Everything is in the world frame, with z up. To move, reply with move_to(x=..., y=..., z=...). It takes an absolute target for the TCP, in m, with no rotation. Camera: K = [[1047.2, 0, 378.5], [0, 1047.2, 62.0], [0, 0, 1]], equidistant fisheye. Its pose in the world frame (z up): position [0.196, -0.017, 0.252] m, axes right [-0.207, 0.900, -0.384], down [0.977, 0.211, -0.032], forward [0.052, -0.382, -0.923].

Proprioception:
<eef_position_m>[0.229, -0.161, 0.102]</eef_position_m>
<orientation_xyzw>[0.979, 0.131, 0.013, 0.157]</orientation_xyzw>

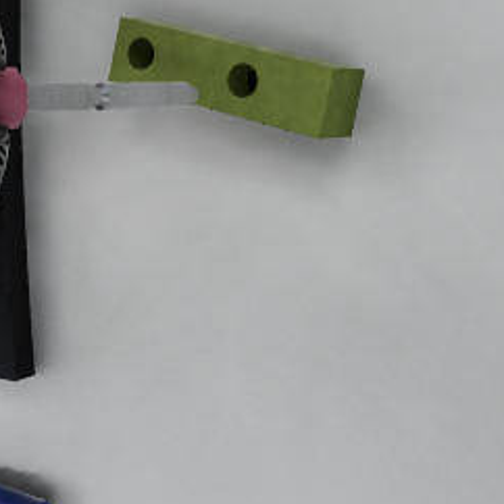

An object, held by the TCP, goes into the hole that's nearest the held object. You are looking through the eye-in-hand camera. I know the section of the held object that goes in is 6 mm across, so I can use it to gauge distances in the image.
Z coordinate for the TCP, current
0.102 m
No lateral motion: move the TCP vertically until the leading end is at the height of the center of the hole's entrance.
move_to(x=0.229, y=-0.161, z=0.082)
